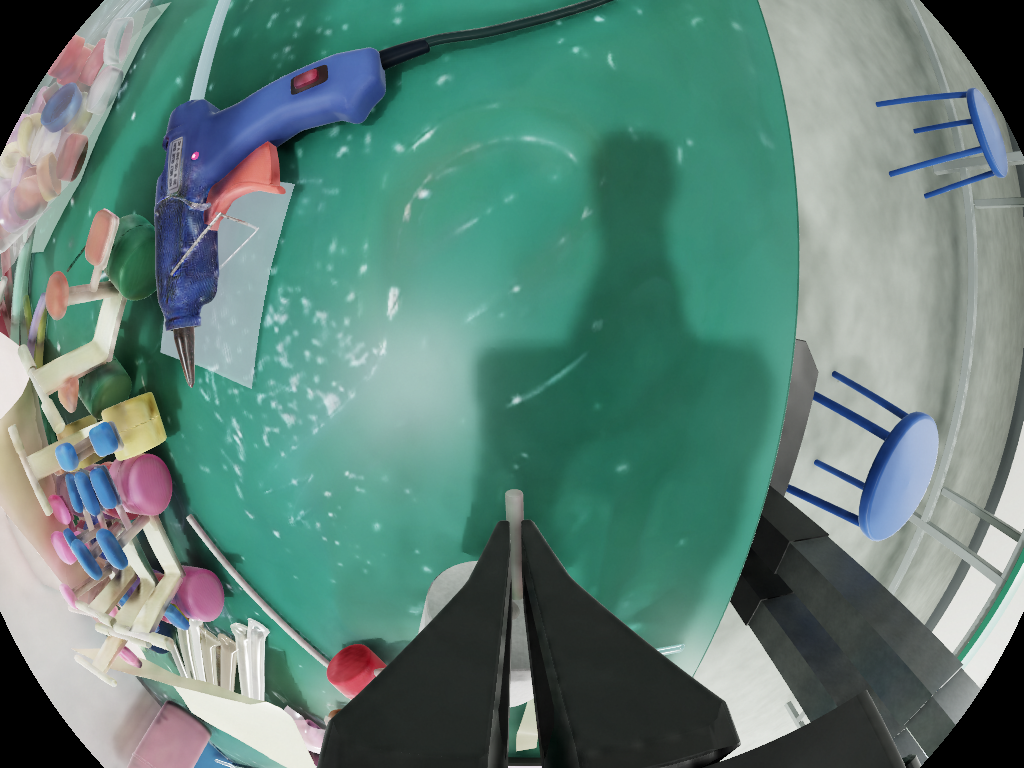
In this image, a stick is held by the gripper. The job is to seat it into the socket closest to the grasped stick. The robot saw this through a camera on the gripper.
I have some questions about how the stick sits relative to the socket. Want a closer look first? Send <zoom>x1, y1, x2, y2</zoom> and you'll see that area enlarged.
<zoom>480, 500, 630, 650</zoom>
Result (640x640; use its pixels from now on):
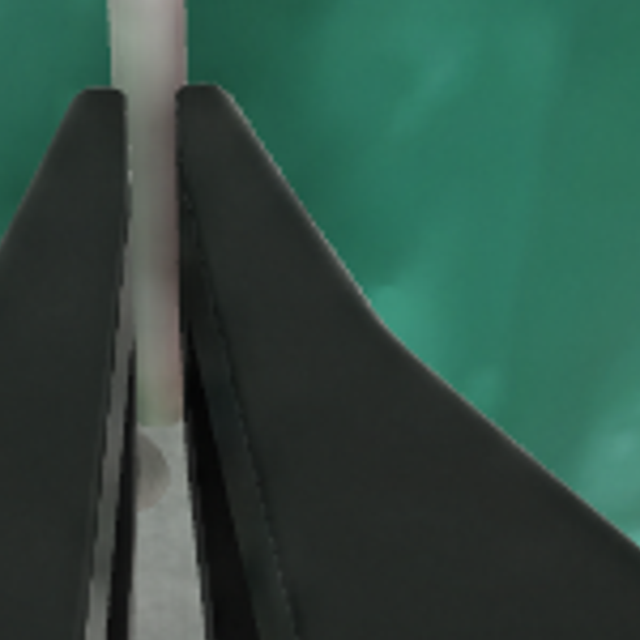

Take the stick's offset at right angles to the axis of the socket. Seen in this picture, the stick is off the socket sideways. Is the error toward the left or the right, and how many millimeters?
Toward the right, 2 mm

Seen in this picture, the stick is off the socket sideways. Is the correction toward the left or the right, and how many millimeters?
Toward the left, 2 mm

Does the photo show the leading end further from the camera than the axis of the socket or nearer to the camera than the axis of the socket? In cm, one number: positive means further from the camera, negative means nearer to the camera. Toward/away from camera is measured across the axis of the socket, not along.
-0.1

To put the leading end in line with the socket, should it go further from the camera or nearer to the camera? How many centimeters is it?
0.1 cm further
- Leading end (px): [158, 409]
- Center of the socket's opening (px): [101, 463]
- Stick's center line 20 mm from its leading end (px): [152, 196]
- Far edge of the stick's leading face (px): [166, 388]
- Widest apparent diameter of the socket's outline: 142 px
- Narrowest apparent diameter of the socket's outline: 94 px
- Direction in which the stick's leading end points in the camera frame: [0.03, 0.98, 0.22]
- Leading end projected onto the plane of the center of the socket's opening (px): [126, 484]
